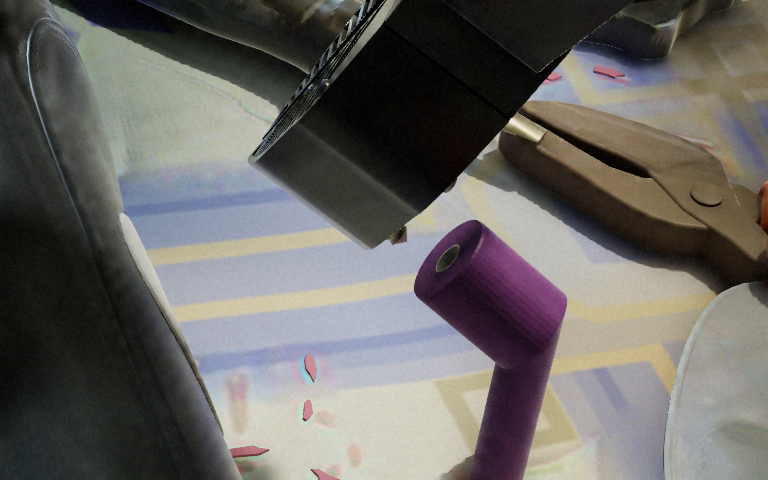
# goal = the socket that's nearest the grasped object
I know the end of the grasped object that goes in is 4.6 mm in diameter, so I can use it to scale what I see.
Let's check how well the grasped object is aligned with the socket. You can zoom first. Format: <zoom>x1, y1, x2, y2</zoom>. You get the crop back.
<zoom>380, 220, 480, 320</zoom>
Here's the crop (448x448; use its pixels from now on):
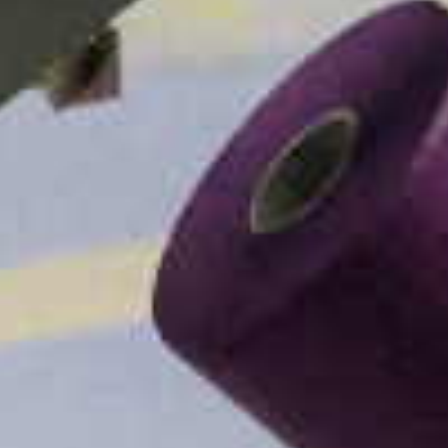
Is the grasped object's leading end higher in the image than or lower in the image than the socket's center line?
Lower
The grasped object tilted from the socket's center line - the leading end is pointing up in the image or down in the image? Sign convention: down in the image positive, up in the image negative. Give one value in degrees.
-3
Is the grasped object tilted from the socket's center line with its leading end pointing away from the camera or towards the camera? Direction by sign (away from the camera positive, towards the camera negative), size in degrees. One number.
-7
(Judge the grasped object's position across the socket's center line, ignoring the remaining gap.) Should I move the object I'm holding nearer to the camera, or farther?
I should move it nearer.
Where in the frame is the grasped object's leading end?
(121, 97)
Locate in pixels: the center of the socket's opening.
(303, 172)
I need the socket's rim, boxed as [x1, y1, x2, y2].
[254, 116, 352, 227]
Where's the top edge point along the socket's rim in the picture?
(349, 117)
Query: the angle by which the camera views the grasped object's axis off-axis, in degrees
77
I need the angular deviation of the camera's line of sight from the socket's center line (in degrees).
69
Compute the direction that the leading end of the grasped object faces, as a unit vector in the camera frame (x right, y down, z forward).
[0.78, 0.59, 0.22]
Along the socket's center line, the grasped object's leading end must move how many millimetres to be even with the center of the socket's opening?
8.1 mm
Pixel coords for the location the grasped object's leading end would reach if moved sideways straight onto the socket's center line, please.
(169, 58)
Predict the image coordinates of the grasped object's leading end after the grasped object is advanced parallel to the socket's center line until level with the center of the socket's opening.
(255, 210)
